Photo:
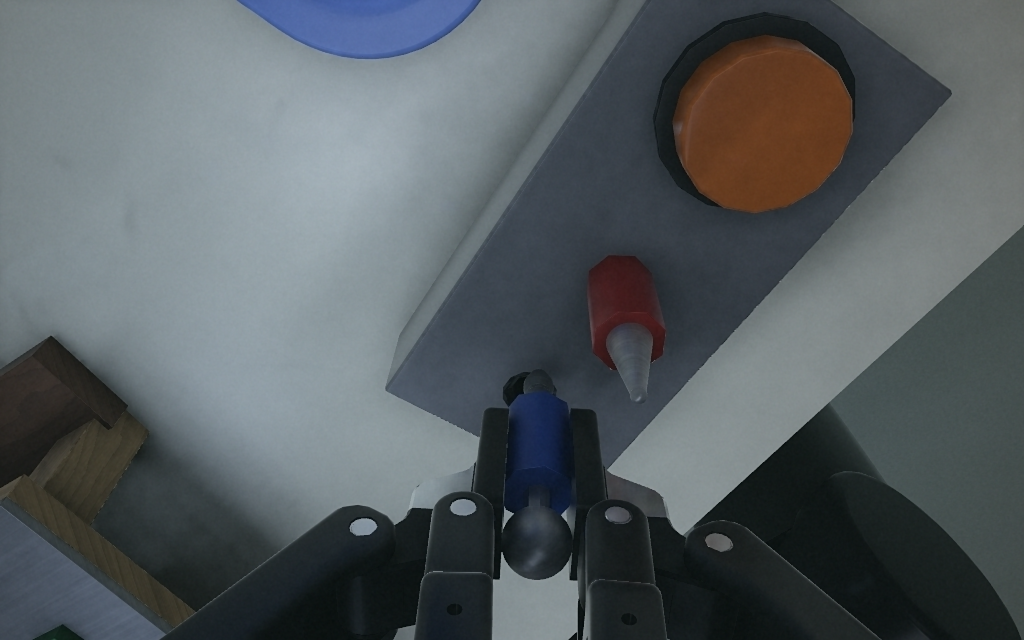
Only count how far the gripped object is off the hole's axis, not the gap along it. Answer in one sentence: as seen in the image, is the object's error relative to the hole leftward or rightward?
Its error is rightward.
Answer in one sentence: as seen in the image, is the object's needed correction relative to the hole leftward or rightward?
Its needed correction is leftward.
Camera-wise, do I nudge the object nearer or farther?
farther
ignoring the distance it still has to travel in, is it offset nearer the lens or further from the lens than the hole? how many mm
nearer the lens, 8.5 mm
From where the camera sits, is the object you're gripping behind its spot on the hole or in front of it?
In front
